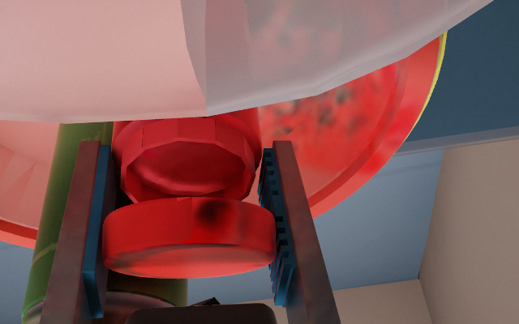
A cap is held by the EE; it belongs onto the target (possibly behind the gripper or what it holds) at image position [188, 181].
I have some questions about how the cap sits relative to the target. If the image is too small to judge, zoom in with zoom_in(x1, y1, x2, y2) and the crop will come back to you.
zoom_in(60, 44, 340, 324)
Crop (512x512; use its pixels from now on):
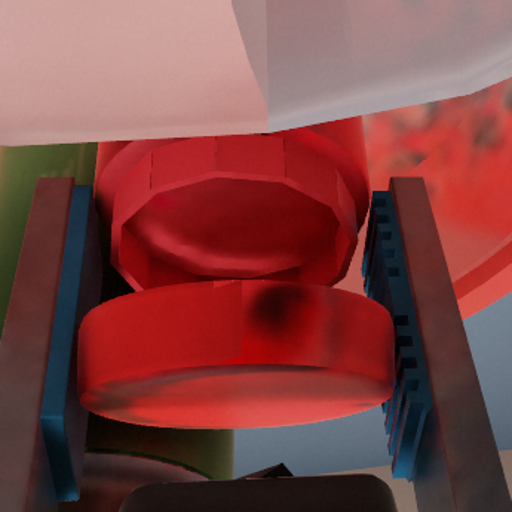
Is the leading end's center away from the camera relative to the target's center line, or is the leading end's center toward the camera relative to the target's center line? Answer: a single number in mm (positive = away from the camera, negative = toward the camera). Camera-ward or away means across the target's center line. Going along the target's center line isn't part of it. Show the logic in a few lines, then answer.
Leading end at (239, 325), target at (235, 252)
Gap along the axis ≈ 16.9 mm
Pushed straight on, it lands at (238, 238)
Its miss has a component of 13.3 px toward the camera
Scale that way ≈ 3.61 px/mm
Offset = 13.3 / 3.61 = 3.7 mm
So: -3.7
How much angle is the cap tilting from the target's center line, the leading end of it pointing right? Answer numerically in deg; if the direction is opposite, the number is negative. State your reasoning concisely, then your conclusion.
Leading end at (239, 325)
10 mm back along its center line: (239, 389)
If it were straight, that would be at (239, 382)
The difference has a component of 0.1 px right
At about 6.77 px/mm, that's 0.1 / 6.77 = 0.0 mm
Its rear end leans asin(0.0 / 10) = 0° that way
So: 0
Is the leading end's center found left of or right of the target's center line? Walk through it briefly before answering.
Leading end at (239, 325), target at (235, 252)
Gap along the axis ≈ 16.9 mm
Pushed straight on, it lands at (238, 238)
Its miss has a component of 3.7 px right
Scale that way ≈ 6.07 px/mm
Offset = 3.7 / 6.07 = 0.6 mm
So: Right
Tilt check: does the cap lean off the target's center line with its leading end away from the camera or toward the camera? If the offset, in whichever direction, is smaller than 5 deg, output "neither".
Toward
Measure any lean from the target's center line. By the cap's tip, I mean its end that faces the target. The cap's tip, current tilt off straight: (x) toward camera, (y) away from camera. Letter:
x
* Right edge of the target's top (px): (356, 251)
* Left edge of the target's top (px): (109, 253)
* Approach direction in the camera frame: [-0.08, -0.78, 0.62]
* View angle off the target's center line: 53 deg
